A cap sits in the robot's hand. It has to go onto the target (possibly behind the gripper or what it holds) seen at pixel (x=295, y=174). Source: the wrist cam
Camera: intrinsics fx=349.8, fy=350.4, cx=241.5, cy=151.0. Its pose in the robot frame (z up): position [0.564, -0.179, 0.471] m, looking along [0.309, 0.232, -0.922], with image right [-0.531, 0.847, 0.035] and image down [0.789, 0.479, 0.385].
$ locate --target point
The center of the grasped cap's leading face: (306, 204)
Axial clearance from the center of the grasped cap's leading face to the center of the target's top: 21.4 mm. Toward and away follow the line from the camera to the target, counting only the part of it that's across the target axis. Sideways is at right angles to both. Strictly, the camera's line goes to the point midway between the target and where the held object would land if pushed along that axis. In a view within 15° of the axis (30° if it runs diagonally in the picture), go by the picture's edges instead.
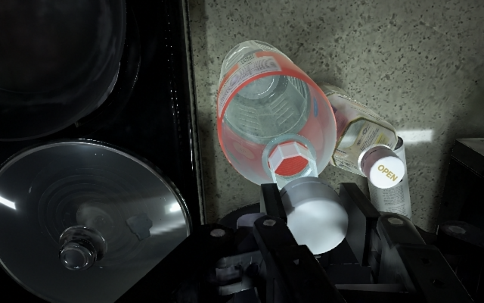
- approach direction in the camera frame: [-0.04, -0.38, 0.92]
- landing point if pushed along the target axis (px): (298, 183)
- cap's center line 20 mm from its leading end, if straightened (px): (315, 228)

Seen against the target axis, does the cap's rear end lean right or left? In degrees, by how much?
left, 0.3 deg

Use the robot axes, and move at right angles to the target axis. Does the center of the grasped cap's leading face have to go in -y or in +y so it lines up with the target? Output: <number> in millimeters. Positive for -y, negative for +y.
5

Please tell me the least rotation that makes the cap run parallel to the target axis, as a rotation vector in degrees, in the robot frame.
[0, -1, 0]

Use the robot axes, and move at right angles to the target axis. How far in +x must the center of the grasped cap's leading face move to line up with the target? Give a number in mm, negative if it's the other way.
-3

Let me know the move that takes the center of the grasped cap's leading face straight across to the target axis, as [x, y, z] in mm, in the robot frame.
[-3.4, -4.7, 0.0]

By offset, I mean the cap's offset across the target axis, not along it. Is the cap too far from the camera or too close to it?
Too far from the camera, by 6 mm.

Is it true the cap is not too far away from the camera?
No

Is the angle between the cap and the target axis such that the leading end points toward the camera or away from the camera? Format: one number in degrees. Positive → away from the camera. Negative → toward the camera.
-0.7
